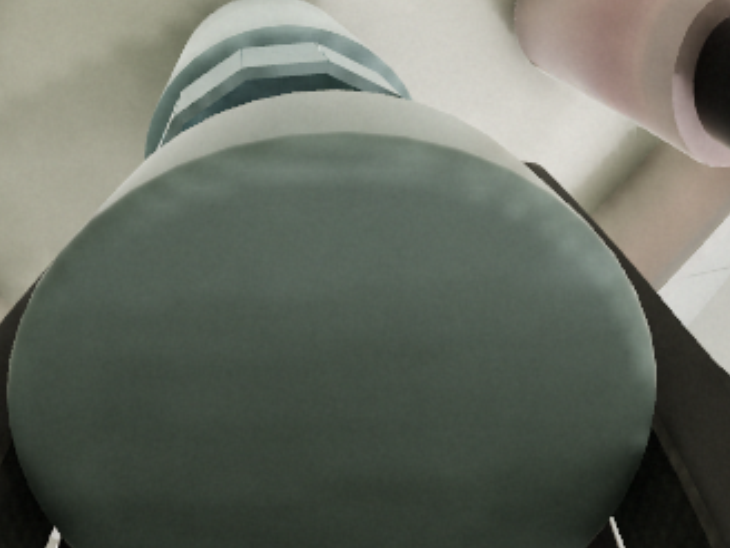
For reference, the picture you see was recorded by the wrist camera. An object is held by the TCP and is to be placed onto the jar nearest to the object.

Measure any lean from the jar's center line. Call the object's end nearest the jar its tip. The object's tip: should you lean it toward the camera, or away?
toward

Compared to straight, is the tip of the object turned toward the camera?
No

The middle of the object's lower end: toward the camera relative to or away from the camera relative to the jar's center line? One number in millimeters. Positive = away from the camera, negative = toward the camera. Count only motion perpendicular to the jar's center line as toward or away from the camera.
0
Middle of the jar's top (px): (296, 210)
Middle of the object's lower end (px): (330, 348)
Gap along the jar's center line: 27 mm
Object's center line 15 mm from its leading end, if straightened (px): (360, 491)
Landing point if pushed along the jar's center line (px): (300, 211)
